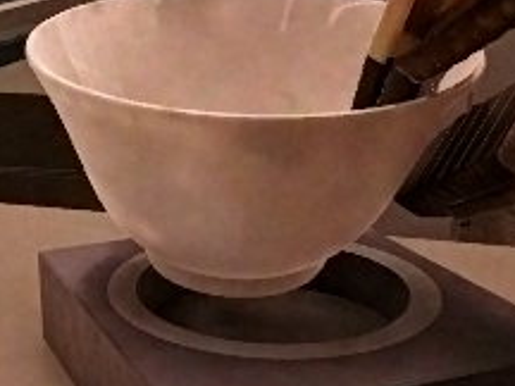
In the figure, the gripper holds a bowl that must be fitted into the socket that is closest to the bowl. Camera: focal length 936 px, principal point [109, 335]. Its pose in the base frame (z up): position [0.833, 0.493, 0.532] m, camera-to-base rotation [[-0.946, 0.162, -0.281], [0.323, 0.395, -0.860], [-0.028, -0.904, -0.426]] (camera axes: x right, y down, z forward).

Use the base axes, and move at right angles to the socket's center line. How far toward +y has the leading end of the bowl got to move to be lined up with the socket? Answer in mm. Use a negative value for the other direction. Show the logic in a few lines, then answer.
Move to the right ≈ 11.5 mm, along [-0.89, 0.46, 0.00]
Move further from the camera ≈ -11.6 mm, along [-0.46, -0.89, 0.00]
y: 11.5 × 0.46 + -11.6 × -0.89 = 15.6 mm
Answer: 15.6
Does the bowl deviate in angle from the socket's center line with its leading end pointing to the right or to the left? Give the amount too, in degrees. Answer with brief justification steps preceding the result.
Leading end at [234, 253]
50 mm back along its center line: [245, 100]
If it were straight, that would be at [239, 94]
The difference has a component of 6.6 px to the right
At about 3.44 px/mm, that's 6.6 / 3.44 = 1.9 mm
Its back end leans asin(1.9 / 50) = 2° that way, so its leading end points to the left
Answer: 2° left
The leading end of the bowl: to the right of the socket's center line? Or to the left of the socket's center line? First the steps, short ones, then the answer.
Leading end at [234, 253], socket at [270, 285]
Gap along the axis ≈ 6.2 mm
Pushed straight in, it lands at [233, 271]
Its miss has a component of 36.9 px to the left
Scale that way ≈ 3.2 px/mm
Offset = 36.9 / 3.2 = 11.5 mm
Answer: left
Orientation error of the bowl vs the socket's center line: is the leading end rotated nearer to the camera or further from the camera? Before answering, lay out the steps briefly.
If it were straight, the bowl would be seen about 70° from end-on
It's seen about 62° from end-on
Its back end leans 70 - 62 = 8° nearer to the camera, so its leading end points further from the camera
Answer: further
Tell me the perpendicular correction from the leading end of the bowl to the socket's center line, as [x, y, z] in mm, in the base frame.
[-4.8, 15.6, 0.0]
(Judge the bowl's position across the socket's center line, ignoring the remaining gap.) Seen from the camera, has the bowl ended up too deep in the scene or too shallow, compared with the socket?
Too deep
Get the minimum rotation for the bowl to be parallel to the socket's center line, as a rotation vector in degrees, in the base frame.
[8, -2, 0]
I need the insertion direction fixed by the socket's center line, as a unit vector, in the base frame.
[0.00, 0.00, -1.00]
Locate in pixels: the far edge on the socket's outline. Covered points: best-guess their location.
[269, 240]
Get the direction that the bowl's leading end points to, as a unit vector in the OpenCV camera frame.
[0.01, 0.84, 0.55]
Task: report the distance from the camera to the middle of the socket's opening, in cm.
29.4 cm
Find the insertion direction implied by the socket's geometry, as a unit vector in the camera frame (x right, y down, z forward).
[0.03, 0.90, 0.43]
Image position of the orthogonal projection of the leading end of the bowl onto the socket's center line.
[271, 267]
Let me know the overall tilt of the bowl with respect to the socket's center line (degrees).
8
